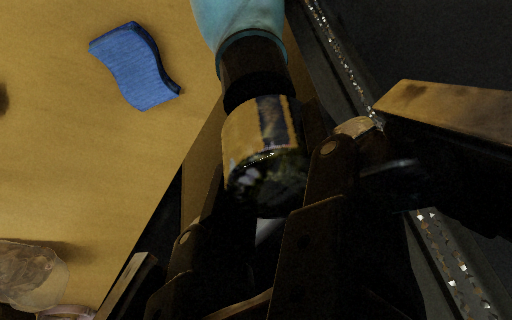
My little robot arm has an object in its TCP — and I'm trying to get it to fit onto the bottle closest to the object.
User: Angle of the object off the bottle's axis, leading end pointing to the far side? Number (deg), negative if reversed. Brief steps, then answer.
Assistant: If it were straight, the object would be seen about 47° from end-on
It's seen about 43° from end-on
Its back end leans 47 - 43 = 4° to the near side, so its leading end points to the far side
So: 4
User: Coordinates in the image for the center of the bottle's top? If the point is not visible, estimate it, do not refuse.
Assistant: (259, 102)
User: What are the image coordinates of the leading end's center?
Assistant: (268, 133)
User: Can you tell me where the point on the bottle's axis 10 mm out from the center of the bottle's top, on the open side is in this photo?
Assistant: (263, 117)
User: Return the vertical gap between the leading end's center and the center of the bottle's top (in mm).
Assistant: 20.9
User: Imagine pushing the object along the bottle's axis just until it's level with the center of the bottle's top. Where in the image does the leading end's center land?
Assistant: (261, 100)
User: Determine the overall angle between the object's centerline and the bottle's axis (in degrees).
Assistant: 4
